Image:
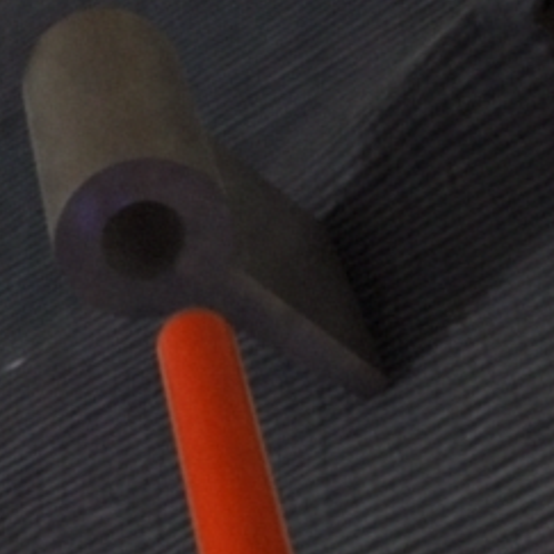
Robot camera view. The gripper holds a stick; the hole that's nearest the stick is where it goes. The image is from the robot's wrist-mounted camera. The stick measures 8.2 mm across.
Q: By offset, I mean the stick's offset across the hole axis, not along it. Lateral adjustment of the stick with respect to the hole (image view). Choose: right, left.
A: Left
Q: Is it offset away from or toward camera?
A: Toward
